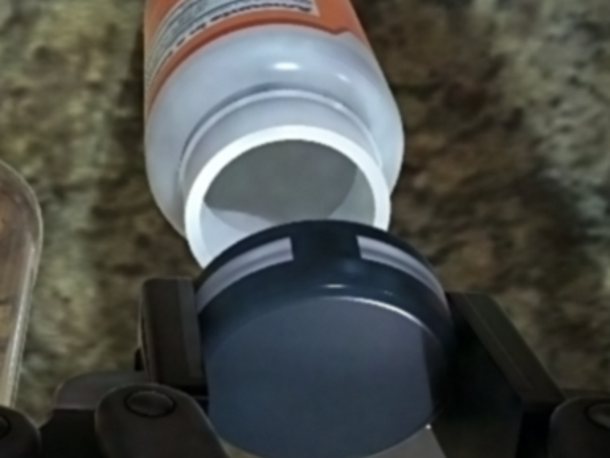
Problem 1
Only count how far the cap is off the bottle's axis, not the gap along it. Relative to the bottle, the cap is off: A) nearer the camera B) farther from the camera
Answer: A
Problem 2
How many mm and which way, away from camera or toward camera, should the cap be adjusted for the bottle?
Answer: 3 mm away from the camera.
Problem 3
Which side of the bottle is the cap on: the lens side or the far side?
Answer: the lens side
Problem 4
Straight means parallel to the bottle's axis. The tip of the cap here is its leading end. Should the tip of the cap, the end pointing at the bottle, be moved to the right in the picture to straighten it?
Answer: No
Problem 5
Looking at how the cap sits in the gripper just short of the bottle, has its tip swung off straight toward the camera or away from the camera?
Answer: Its tip has swung 9° toward the camera.
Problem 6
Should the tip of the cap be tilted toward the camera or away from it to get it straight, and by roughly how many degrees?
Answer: Away from the camera, 9°
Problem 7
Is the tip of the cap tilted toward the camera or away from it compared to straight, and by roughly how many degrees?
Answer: Toward the camera, 9°
